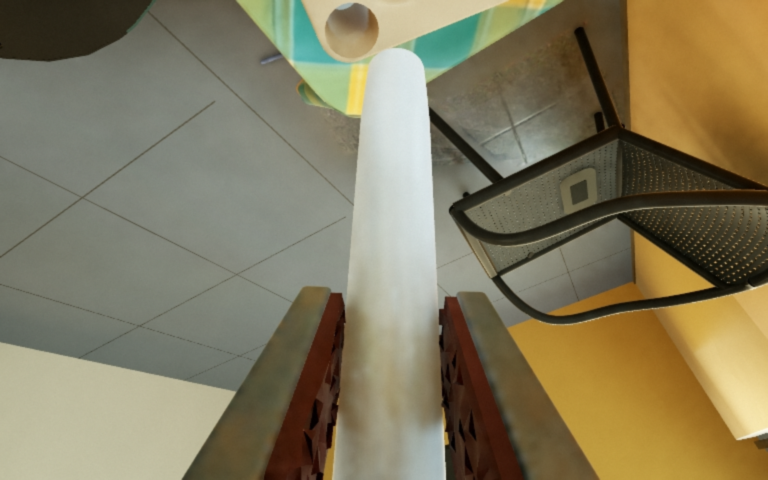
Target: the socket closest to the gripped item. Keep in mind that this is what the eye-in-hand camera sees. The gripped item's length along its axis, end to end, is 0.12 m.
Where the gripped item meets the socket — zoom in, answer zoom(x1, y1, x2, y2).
zoom(280, 0, 590, 310)
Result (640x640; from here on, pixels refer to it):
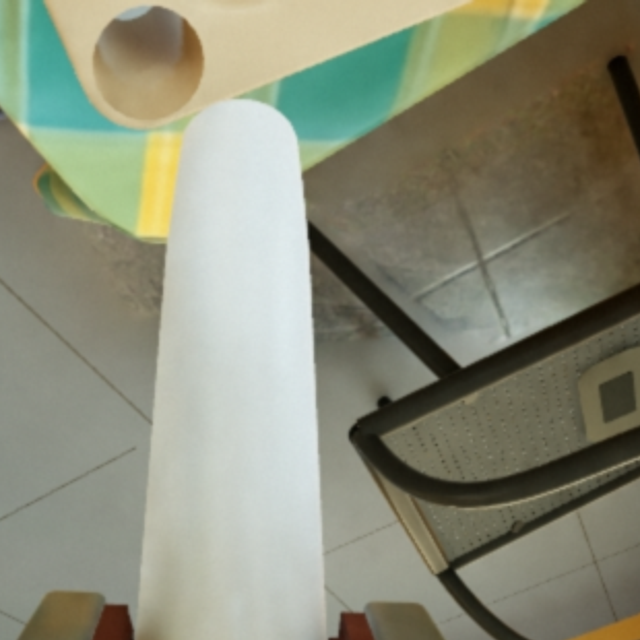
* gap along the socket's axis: 23.8 mm
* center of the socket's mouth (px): (148, 65)
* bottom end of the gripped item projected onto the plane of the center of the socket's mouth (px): (207, 61)
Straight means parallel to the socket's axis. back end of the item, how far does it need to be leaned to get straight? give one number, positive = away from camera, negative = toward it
-5.2°
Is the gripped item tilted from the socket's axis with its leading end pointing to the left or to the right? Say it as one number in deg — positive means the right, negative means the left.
13.5
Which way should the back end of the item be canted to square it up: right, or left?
It should be canted right.
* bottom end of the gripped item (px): (239, 149)
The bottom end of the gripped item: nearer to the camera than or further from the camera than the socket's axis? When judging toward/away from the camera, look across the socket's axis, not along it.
further
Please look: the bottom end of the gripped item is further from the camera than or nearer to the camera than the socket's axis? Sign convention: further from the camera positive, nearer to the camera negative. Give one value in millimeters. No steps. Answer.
2.5
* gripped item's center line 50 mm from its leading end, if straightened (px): (342, 437)
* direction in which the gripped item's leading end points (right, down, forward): [0.03, -0.88, 0.47]
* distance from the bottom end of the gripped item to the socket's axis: 8.7 mm
